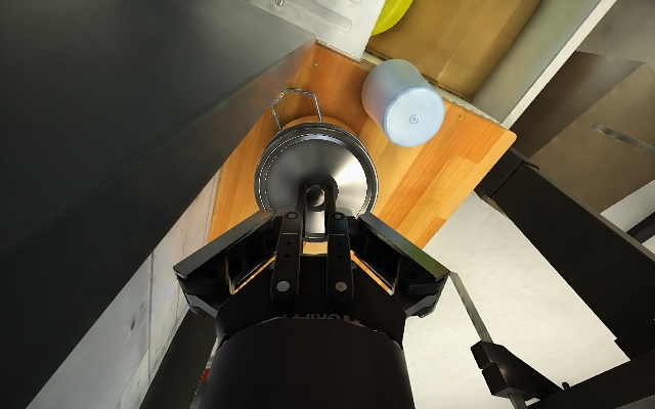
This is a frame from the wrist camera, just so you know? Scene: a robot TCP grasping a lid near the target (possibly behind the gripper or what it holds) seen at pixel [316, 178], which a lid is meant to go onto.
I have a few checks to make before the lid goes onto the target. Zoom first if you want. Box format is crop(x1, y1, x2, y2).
crop(220, 30, 450, 260)
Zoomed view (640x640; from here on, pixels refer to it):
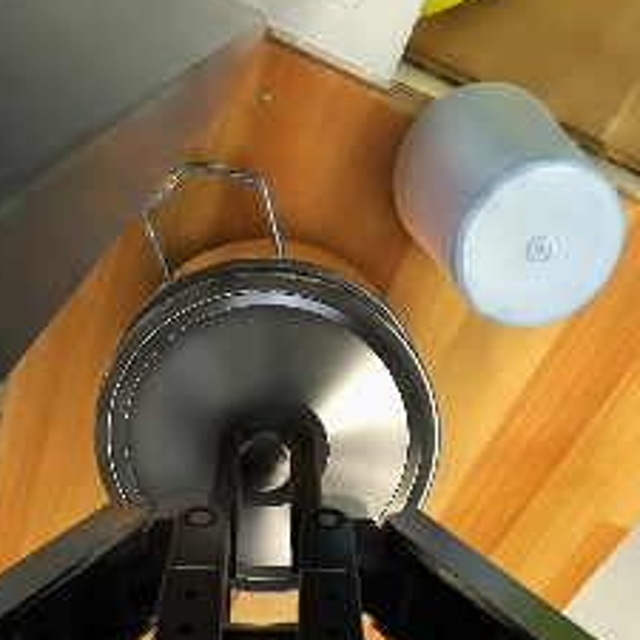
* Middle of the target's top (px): [267, 413]
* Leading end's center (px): [267, 445]
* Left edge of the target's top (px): [106, 407]
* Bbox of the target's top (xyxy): [107, 257, 425, 535]
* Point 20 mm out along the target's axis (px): [265, 449]
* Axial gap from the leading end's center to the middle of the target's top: 18 mm
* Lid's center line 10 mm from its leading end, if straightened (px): [267, 465]
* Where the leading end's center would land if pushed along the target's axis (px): [268, 414]

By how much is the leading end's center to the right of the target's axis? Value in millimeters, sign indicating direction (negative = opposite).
0

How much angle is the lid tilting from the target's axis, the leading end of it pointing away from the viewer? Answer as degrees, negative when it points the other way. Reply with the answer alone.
10

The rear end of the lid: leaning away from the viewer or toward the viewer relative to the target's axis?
Toward

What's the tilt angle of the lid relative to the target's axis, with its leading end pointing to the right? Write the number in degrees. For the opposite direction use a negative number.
1
